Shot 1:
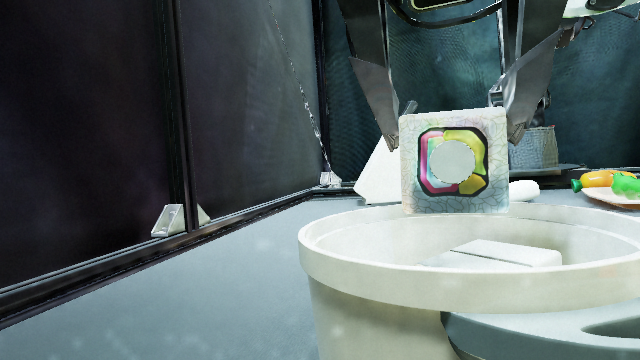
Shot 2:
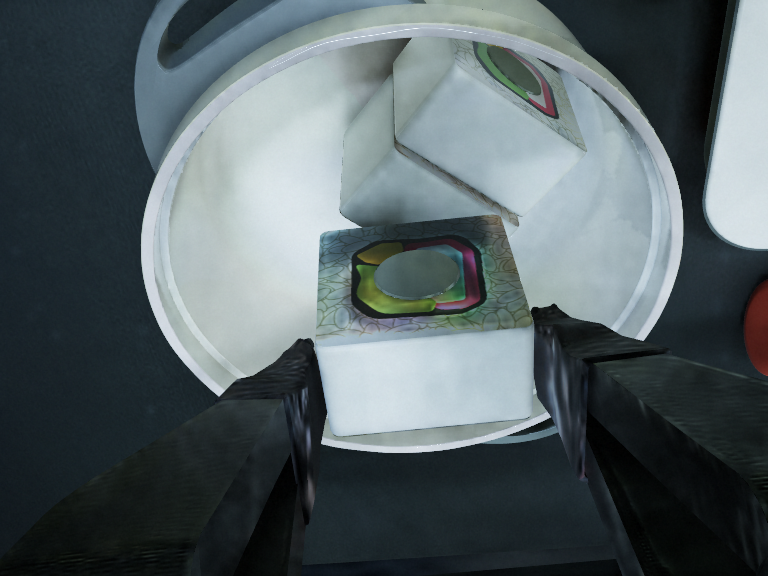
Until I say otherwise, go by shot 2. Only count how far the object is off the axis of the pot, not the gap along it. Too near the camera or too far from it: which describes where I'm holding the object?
Too near the camera.

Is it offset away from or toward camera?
Toward

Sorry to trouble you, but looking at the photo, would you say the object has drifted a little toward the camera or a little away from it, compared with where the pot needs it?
toward

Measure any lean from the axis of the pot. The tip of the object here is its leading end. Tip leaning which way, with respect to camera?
Away from the camera.

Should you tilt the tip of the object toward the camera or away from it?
toward

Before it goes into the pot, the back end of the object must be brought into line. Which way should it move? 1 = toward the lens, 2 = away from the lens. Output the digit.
2
